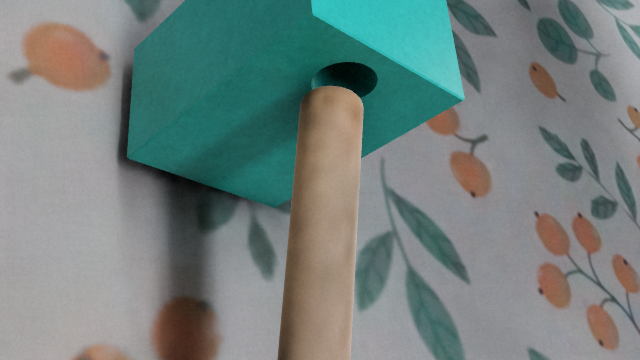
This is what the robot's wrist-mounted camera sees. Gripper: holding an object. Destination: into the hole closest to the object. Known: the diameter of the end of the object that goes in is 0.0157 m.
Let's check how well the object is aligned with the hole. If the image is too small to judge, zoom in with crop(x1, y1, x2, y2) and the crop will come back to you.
crop(150, 10, 480, 340)
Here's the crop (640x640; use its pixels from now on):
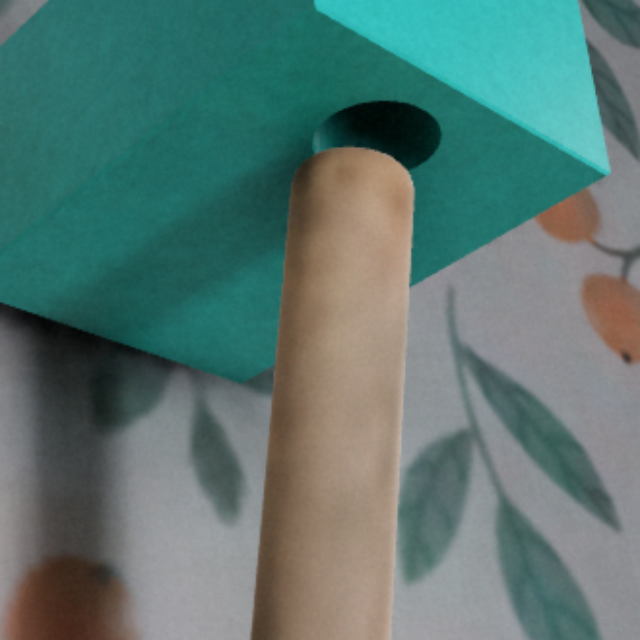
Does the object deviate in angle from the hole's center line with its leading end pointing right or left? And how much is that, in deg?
right, 8.0 degrees
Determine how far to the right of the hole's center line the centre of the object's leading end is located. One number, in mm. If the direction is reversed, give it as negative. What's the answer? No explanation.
-3.1
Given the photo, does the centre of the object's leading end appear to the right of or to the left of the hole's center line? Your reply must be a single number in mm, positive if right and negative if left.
-3.1
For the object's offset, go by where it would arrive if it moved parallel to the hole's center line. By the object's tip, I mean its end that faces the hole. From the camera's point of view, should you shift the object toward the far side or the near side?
The near side
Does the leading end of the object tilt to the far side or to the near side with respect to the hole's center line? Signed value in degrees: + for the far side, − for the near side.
-5.6
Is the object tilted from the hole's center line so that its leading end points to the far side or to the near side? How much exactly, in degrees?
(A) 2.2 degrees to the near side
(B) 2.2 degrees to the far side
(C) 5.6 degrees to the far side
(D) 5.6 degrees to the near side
D
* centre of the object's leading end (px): (354, 160)
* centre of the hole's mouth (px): (377, 140)
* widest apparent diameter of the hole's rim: 130 px
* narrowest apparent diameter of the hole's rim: 76 px
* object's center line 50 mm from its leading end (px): (327, 539)
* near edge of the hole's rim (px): (373, 101)
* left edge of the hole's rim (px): (312, 147)
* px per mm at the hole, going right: 7.8
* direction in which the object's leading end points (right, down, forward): [0.07, -0.92, 0.38]
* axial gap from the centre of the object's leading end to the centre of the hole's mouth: 1.3 mm
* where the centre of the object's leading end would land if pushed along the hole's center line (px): (354, 152)
